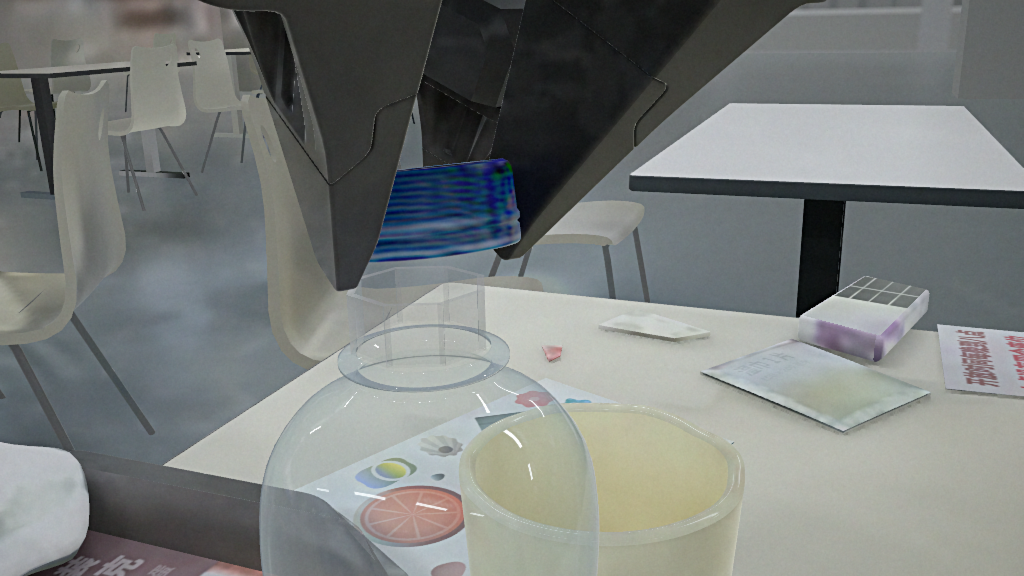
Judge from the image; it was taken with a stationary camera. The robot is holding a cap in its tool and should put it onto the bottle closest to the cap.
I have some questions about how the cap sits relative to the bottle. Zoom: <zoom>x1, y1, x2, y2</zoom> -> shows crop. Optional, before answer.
<zoom>340, 90, 640, 390</zoom>
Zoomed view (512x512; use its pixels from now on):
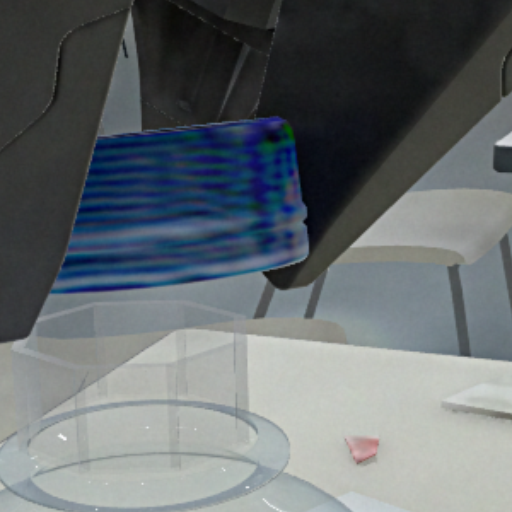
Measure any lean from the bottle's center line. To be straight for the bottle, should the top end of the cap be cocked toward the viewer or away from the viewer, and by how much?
Toward the viewer, 9°
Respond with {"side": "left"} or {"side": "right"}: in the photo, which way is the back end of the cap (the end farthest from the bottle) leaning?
{"side": "left"}
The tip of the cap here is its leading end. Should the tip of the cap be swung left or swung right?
It should be swung left.
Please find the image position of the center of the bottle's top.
(131, 332)
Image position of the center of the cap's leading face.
(165, 272)
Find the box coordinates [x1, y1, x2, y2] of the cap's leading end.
[19, 251, 309, 295]
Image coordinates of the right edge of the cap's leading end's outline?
(308, 255)
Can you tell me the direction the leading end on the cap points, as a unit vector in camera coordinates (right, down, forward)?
[0.11, 0.98, 0.14]
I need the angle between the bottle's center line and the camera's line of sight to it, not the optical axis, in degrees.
73
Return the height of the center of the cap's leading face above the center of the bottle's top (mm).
6.8
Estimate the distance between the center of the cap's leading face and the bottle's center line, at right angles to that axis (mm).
4.0
